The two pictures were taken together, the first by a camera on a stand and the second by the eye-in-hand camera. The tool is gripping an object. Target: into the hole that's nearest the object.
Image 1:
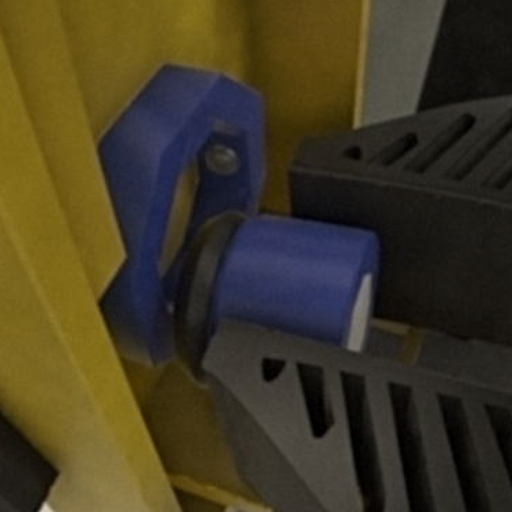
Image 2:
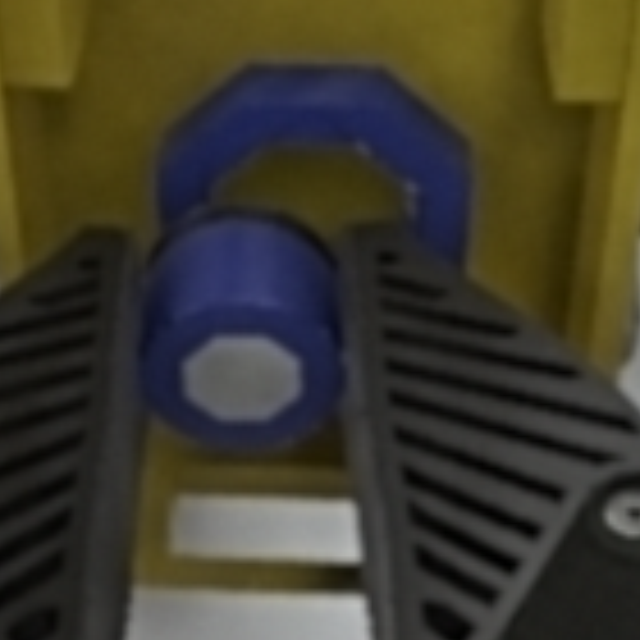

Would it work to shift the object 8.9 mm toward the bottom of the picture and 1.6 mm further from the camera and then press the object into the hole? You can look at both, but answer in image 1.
Not yet. That move goes the wrong way. Swing the object's back end 6° toward the bottom of the picture, pivoting on its leading end. Move the object 8.9 mm toward the top of the picture and 1.6 mm further from the camera. Then guide it straight in.
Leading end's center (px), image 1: [203, 296]
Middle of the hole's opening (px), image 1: [209, 223]
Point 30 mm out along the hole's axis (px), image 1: [442, 289]
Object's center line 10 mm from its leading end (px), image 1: [281, 310]
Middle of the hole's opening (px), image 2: [312, 228]
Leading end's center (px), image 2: [240, 266]
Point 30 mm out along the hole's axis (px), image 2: [303, 420]
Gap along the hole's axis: 2.5 mm
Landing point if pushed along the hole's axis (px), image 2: [241, 252]
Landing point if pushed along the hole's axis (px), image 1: [185, 291]
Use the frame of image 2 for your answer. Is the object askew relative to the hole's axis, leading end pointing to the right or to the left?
Left
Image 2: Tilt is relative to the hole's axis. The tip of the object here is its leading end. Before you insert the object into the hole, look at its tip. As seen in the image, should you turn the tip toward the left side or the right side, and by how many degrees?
The right side, 4 degrees
